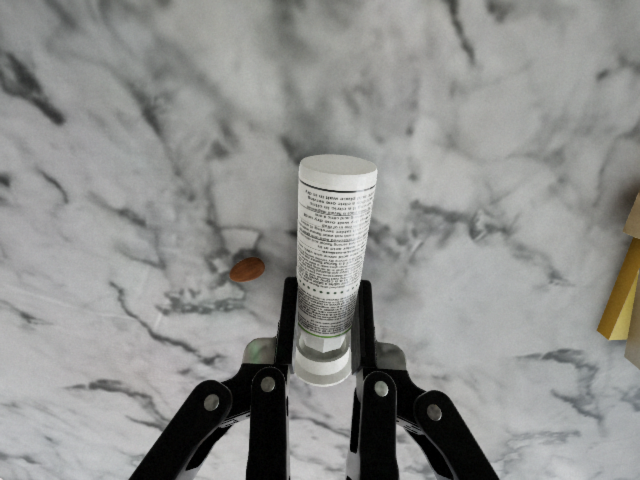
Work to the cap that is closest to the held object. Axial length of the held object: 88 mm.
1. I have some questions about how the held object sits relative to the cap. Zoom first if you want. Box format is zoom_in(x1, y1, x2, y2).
zoom_in(210, 190, 480, 460)
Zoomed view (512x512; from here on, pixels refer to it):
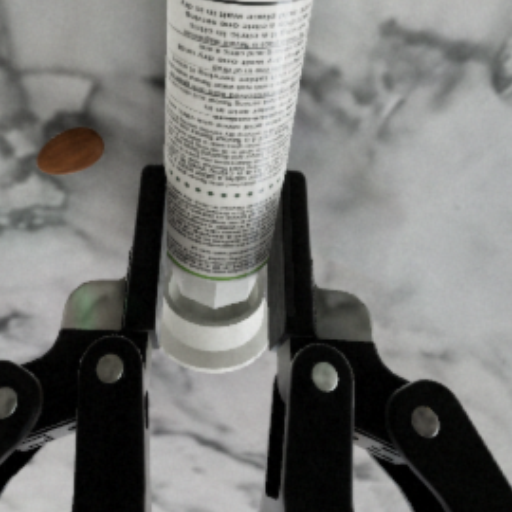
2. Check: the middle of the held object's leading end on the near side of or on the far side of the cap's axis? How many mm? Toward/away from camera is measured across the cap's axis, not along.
near side, 2.2 mm
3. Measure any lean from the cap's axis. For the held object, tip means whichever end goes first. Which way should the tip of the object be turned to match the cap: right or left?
Right
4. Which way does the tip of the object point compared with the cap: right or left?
Left
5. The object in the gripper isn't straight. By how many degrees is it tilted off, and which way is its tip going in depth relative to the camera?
5.9°, tip away from the camera
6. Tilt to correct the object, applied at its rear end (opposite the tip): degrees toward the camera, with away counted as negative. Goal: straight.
-5.9°
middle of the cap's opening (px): (213, 286)
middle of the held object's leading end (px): (214, 272)
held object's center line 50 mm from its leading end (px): (229, 117)
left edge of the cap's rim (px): (168, 284)
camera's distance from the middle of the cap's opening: 16.0 cm
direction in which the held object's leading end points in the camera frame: [-0.06, 0.87, 0.49]
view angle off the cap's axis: 46.7°
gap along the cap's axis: 7.2 mm
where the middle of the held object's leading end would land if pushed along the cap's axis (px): (214, 292)
